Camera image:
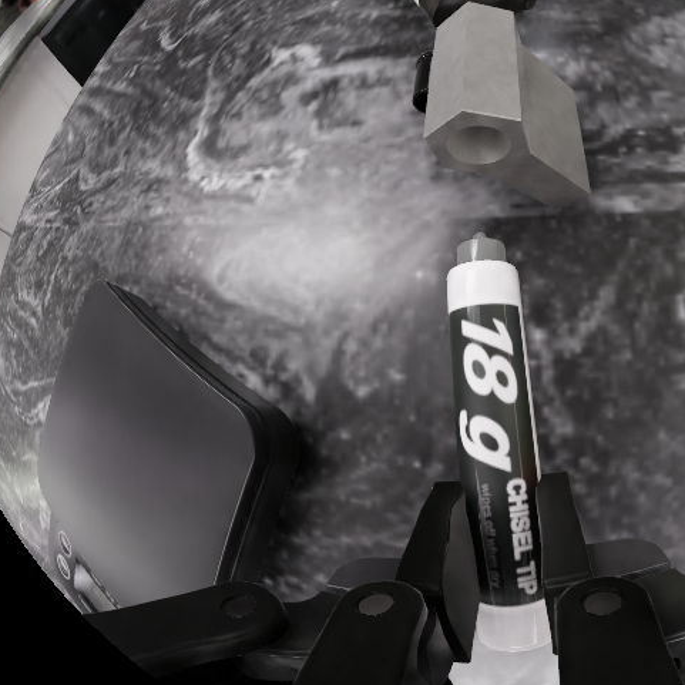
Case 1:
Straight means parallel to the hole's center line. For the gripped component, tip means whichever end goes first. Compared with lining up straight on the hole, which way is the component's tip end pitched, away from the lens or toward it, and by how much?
Away from the lens, 2°

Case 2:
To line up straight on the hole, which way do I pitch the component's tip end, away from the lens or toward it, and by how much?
Toward the lens, 2°

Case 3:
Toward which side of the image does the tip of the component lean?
Left

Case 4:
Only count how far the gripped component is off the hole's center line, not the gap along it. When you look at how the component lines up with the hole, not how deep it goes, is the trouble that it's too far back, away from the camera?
Yes

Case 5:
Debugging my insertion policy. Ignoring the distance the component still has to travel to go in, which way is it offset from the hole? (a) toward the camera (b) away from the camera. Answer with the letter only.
b
